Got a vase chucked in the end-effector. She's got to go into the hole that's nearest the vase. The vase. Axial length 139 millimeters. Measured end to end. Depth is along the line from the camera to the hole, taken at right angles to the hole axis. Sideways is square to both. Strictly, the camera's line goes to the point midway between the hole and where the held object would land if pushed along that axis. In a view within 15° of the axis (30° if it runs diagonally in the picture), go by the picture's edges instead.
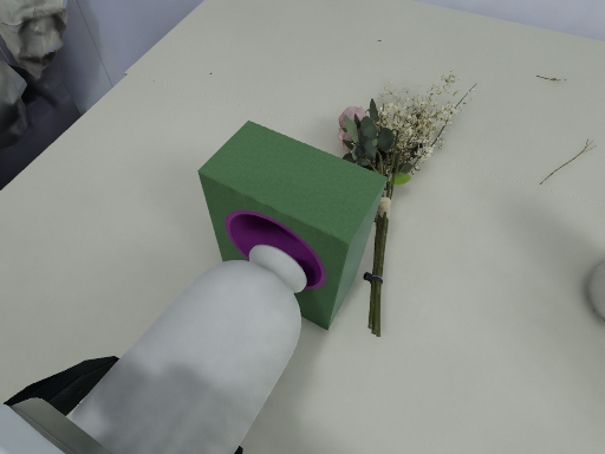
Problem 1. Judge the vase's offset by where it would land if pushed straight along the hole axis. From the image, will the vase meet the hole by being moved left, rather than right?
Yes
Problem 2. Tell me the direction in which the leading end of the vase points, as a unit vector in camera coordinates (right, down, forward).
[0.49, -0.64, 0.59]
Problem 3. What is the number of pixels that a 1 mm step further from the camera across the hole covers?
0.6
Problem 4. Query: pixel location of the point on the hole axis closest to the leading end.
[267, 262]
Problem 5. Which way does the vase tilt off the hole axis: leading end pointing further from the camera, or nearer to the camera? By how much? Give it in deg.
Further, 5 degrees
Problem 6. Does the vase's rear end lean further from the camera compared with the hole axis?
No
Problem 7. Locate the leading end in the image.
[278, 268]
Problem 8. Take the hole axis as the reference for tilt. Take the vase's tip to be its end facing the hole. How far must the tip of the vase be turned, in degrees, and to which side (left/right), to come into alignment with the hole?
2 degrees, left
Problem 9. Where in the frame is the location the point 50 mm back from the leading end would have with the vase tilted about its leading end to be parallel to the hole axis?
[237, 327]
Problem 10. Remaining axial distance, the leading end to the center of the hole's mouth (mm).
9.2 mm
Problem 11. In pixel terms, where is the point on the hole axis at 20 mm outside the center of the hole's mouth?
[258, 274]
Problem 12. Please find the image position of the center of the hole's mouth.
[273, 252]
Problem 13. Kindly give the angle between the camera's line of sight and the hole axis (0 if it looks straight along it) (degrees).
65 degrees
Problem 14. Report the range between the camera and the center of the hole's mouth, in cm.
27.5 cm
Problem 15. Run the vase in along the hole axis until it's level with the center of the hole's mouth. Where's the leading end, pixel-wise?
[284, 258]
